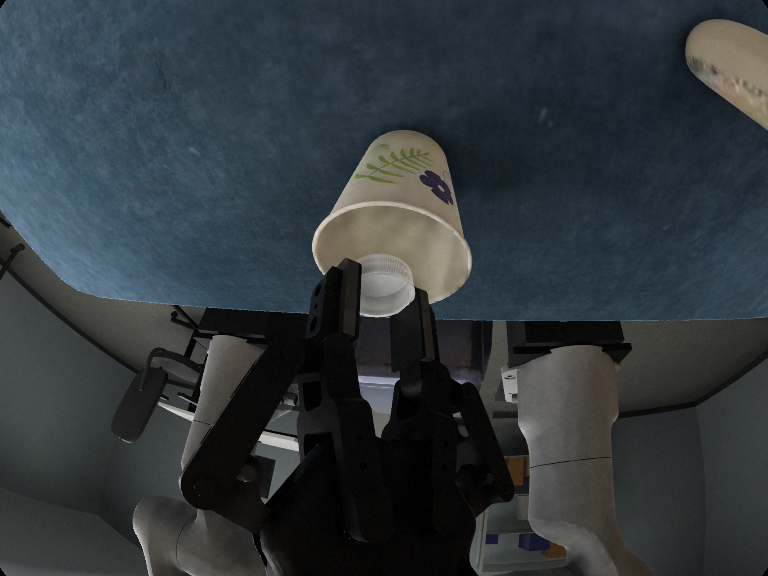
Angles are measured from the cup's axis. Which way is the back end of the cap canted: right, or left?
It's canted right.
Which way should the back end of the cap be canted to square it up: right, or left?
It should be canted left.
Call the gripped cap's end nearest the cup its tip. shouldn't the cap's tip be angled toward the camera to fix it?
yes
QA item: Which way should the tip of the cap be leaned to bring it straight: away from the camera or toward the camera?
The tip should be leaned 5° toward the camera.
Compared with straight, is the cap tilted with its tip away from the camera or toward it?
It's tilted with its tip away from the camera.
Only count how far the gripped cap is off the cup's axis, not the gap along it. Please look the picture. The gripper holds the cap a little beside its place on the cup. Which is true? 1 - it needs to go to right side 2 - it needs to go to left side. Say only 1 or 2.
1
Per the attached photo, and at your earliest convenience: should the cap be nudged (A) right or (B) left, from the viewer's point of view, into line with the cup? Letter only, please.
A
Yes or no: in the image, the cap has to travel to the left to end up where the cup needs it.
No
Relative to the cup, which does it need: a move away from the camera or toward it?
toward
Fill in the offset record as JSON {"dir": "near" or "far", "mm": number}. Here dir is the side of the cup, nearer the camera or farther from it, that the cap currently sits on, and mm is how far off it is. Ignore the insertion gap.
{"dir": "far", "mm": 6}
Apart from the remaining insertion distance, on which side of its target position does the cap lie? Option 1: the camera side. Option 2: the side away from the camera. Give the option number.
2
